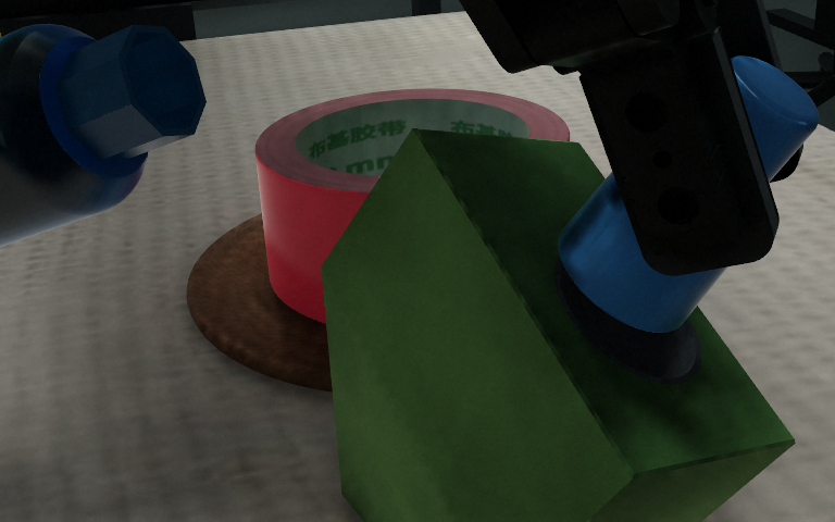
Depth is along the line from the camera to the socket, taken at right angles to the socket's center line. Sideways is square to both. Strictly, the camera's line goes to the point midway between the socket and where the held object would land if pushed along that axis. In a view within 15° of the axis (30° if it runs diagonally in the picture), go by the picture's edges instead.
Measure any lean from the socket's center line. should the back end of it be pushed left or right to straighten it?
right
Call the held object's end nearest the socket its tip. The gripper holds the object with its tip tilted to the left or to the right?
The tip is tilted to the right.
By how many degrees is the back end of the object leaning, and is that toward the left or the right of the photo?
2.3°, toward the left.
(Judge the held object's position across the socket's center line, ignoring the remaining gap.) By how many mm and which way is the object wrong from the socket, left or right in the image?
5.6 mm left
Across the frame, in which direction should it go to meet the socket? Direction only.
right
